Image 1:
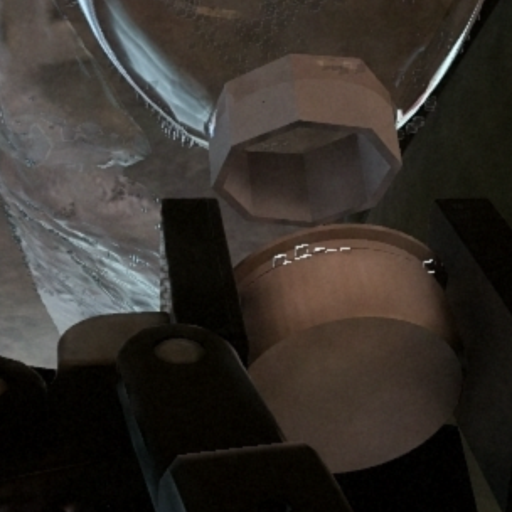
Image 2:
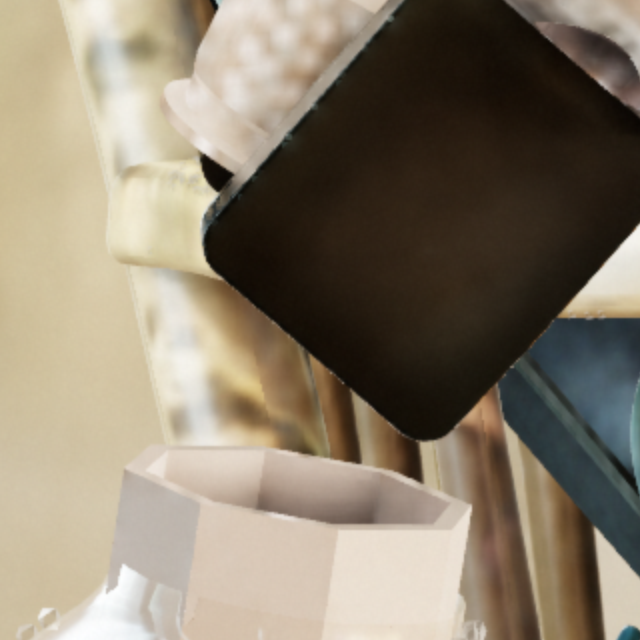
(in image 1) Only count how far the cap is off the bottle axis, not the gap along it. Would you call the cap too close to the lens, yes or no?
Yes
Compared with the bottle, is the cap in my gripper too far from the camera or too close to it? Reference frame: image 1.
It's too close to the camera.
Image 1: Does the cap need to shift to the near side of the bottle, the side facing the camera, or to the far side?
far
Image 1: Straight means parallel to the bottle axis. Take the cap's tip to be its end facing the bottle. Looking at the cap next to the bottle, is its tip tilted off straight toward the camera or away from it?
Its tip is tilted off away from the camera.
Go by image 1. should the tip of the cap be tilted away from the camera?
no
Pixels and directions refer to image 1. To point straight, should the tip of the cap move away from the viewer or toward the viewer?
toward
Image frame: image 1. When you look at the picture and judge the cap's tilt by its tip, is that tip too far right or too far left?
The tip is too far left.
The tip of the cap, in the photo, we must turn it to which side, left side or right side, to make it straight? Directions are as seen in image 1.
right
